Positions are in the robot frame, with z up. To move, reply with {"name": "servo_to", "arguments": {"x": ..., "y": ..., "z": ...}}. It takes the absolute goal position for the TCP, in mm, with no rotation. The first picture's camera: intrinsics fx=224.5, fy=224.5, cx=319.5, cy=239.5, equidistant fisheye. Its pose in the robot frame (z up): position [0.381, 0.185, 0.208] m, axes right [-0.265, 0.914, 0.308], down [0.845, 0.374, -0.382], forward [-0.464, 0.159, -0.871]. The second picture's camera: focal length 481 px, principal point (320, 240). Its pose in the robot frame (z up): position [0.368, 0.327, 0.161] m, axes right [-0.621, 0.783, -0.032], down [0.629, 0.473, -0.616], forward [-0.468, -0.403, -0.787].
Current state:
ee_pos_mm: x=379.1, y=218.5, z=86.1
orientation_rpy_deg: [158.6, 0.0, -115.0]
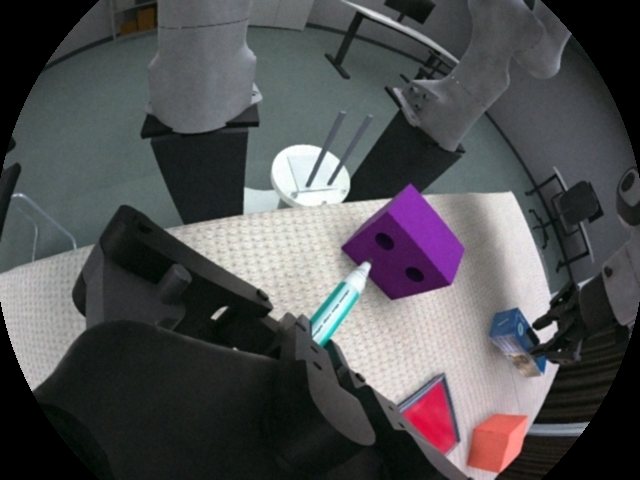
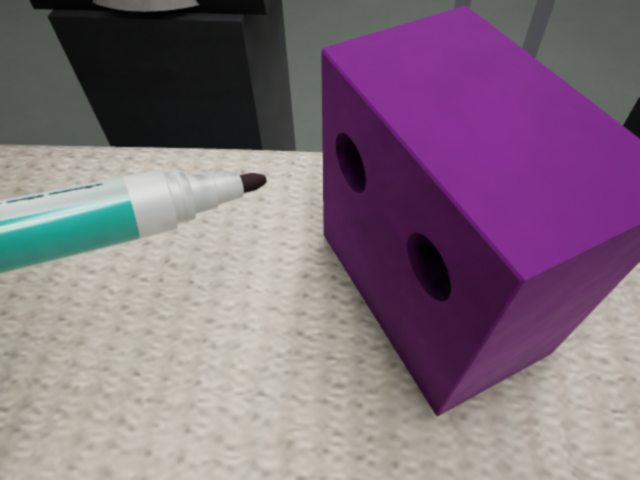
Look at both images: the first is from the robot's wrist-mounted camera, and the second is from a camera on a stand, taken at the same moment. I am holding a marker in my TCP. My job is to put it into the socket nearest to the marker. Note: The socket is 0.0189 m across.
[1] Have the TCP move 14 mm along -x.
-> {"name": "servo_to", "arguments": {"x": 365.1, "y": 218.5, "z": 86.1}}
